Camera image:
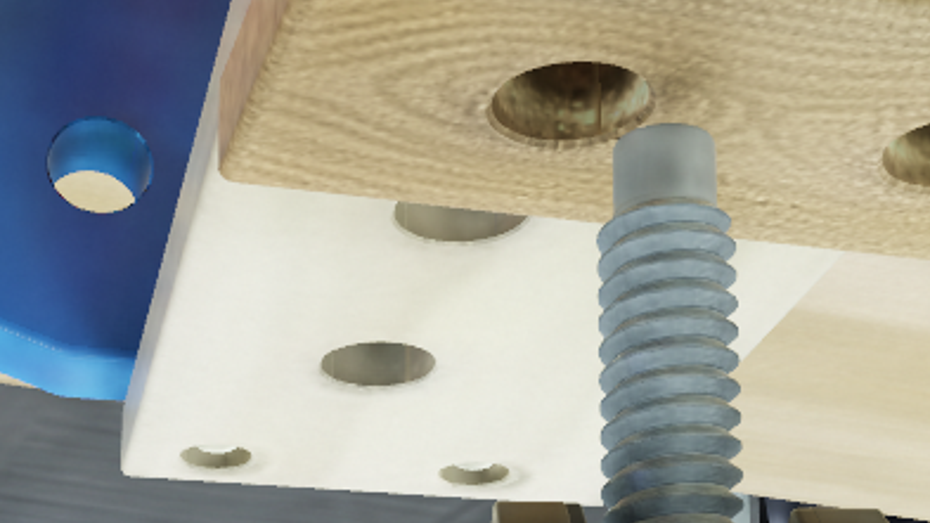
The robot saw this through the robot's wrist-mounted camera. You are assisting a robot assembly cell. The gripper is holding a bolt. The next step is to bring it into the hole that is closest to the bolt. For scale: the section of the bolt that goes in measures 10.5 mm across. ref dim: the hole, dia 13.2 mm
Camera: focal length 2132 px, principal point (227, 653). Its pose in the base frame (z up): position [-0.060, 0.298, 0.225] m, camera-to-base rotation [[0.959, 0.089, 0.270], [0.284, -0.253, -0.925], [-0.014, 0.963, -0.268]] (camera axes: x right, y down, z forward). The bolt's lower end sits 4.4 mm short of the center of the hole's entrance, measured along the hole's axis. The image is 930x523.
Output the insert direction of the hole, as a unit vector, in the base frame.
[0.00, 0.00, -1.00]
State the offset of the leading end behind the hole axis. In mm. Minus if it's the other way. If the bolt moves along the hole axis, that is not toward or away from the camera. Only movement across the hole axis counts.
-0.5
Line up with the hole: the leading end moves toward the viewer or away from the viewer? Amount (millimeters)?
away, 0.5 mm
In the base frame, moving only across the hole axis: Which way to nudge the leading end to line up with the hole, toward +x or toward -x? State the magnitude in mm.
-x, 6.5 mm
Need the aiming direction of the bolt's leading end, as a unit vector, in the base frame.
[-0.01, 0.06, -1.00]
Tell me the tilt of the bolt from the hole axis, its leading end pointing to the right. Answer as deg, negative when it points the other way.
1
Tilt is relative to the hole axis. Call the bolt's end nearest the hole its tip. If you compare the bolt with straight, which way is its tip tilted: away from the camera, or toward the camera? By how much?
Toward the camera, 3 degrees
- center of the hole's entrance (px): (570, 106)
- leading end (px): (663, 142)
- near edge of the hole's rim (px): (567, 64)
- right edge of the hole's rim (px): (650, 99)
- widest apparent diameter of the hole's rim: 159 px
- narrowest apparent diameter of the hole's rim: 80 px
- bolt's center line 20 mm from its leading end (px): (668, 371)
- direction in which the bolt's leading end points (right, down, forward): [0.02, -0.98, 0.21]
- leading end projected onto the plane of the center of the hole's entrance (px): (661, 95)
